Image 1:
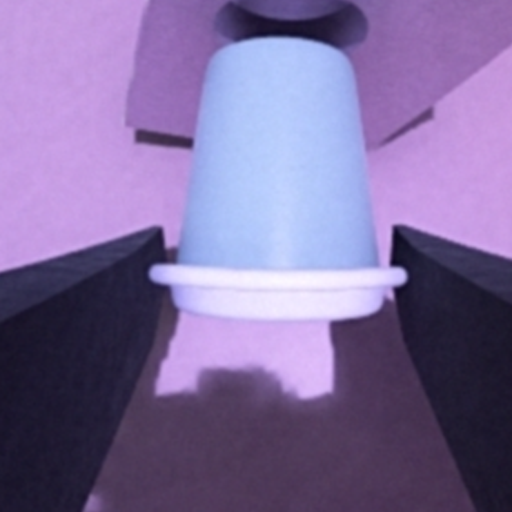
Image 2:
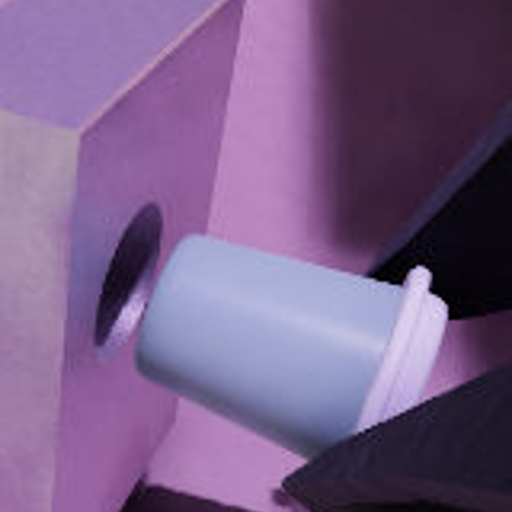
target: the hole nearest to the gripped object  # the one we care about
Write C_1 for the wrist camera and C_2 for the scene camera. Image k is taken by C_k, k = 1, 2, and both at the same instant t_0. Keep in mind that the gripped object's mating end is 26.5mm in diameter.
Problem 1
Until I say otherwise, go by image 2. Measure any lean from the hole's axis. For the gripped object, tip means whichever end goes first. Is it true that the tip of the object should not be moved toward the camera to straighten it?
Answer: Yes
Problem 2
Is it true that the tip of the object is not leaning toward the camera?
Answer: No
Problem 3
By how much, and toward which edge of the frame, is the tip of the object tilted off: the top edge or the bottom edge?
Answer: 2° toward the top edge
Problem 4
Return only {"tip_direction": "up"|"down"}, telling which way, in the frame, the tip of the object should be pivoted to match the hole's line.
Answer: {"tip_direction": "down"}
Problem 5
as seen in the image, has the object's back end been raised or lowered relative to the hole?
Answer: it's been lowered.
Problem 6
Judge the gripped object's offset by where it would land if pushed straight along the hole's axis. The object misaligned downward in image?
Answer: Yes
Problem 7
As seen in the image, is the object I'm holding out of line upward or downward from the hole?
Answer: downward
